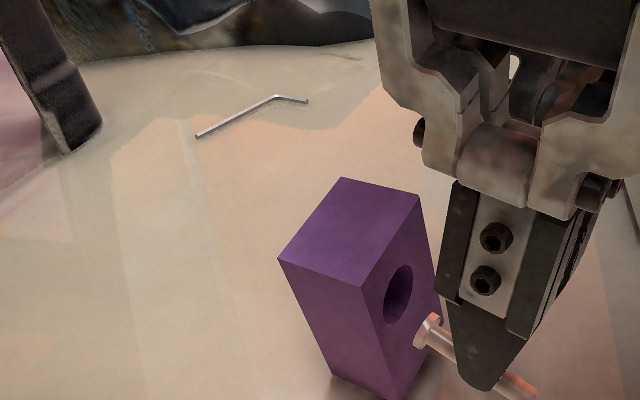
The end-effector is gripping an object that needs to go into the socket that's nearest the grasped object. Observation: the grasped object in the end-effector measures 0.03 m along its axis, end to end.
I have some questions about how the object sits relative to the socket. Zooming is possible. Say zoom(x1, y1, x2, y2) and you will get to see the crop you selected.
zoom(350, 160, 590, 400)
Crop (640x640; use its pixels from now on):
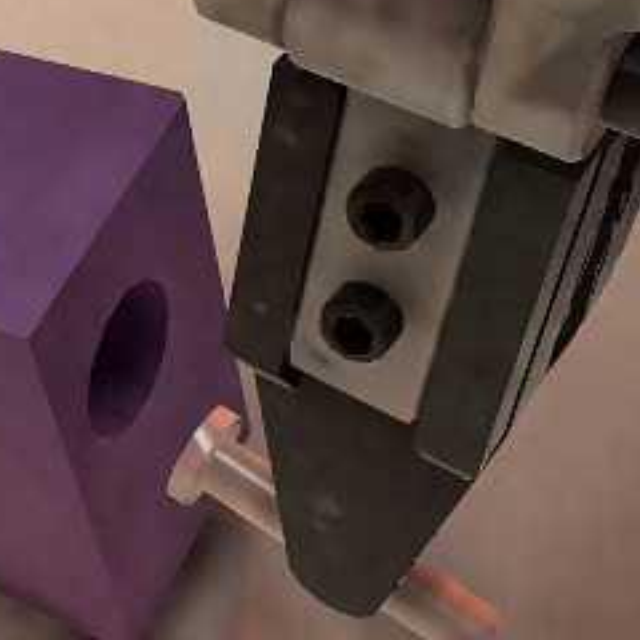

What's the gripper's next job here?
Swing the object's back end 13 degrees up in the image and 8 degrees towards the camera, pivoting on its leading end. Shift the object 5.9 mm up in the image and 7.9 mm towards the camera. Then guide it straight in.

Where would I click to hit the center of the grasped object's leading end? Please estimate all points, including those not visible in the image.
(196, 449)

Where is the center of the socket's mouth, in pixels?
(129, 358)

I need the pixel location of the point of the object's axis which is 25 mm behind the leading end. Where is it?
(436, 608)

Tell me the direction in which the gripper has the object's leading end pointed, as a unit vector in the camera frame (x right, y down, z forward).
[-0.77, -0.46, 0.44]

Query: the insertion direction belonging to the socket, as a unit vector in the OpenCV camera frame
[-0.81, -0.22, 0.55]

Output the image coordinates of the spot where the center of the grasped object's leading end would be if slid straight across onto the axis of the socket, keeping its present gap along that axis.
(187, 379)

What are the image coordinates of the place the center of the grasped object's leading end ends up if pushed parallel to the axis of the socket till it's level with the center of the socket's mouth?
(140, 429)
